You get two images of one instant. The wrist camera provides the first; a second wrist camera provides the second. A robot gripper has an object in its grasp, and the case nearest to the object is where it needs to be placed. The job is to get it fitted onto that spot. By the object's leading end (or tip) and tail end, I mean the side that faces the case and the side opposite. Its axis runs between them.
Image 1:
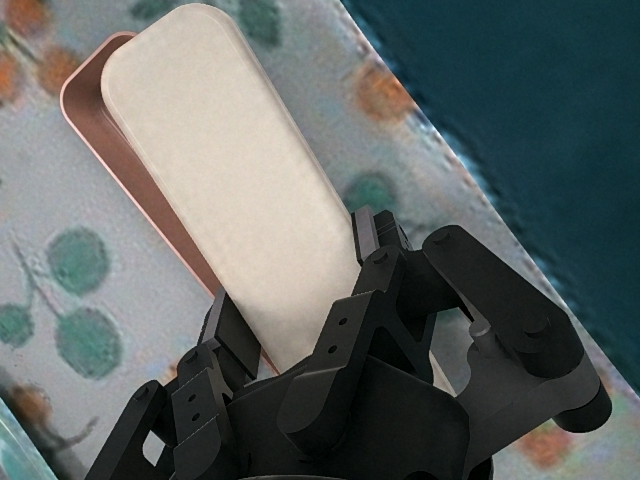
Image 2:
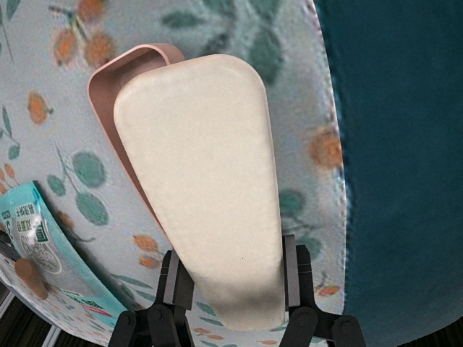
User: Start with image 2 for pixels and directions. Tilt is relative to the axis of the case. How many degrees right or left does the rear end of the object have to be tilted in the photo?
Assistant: 4° left.

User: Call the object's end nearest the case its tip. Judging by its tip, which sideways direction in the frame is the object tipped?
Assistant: Left

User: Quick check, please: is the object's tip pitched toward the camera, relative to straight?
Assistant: Yes

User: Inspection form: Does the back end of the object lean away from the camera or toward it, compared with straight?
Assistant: The back end leans 2° away from the camera.

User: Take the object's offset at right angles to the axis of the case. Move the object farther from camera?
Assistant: No

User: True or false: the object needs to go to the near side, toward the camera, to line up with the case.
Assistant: True

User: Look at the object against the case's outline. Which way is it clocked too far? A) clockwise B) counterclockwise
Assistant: A
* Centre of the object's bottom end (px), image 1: [305, 280]
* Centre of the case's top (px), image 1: [251, 262]
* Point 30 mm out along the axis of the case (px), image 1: [226, 286]
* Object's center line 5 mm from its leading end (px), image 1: [304, 284]
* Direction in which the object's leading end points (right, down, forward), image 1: [0.09, -0.24, 0.97]
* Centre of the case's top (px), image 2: [199, 233]
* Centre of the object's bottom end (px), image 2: [234, 262]
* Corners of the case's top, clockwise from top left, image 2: [79, 80], [159, 32], [275, 308], [221, 312]
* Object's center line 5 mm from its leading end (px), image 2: [234, 269]
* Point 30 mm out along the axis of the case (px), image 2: [185, 278]
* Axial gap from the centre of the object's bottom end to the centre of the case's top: 8.9 mm
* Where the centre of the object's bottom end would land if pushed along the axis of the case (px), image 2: [236, 249]
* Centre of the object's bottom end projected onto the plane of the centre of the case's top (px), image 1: [309, 273]

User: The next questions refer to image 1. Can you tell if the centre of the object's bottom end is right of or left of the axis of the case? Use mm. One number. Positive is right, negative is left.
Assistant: 22.8

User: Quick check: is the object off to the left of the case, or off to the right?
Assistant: It's off to the right.
